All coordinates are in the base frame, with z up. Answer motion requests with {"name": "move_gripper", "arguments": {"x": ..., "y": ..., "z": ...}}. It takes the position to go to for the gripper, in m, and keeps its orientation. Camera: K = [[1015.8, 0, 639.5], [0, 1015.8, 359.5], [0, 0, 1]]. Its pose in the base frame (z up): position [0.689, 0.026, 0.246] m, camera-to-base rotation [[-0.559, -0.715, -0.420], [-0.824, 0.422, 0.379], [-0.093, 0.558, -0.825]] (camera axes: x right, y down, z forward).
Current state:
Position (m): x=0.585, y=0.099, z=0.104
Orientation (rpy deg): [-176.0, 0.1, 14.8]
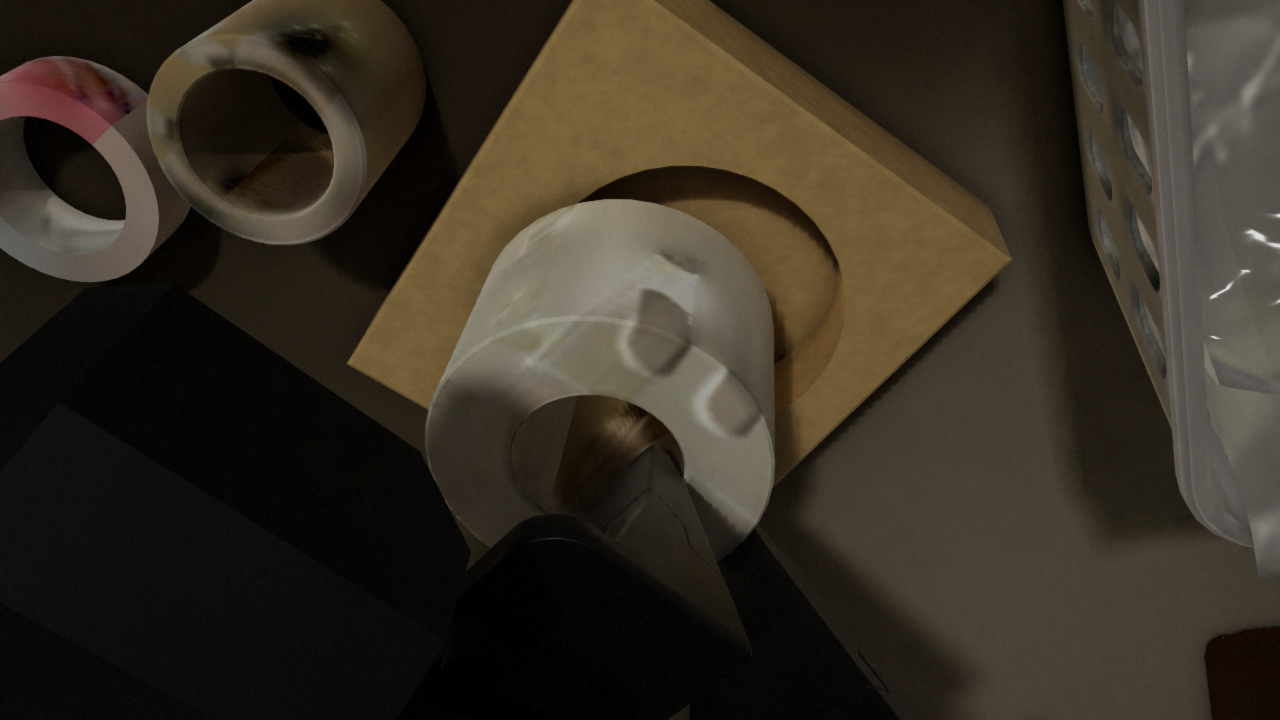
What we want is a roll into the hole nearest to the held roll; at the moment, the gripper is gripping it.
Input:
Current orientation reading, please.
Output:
[-176.0, 0.1, 14.8]

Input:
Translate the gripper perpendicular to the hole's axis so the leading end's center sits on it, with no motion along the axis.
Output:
{"name": "move_gripper", "arguments": {"x": 0.580, "y": 0.088, "z": 0.104}}
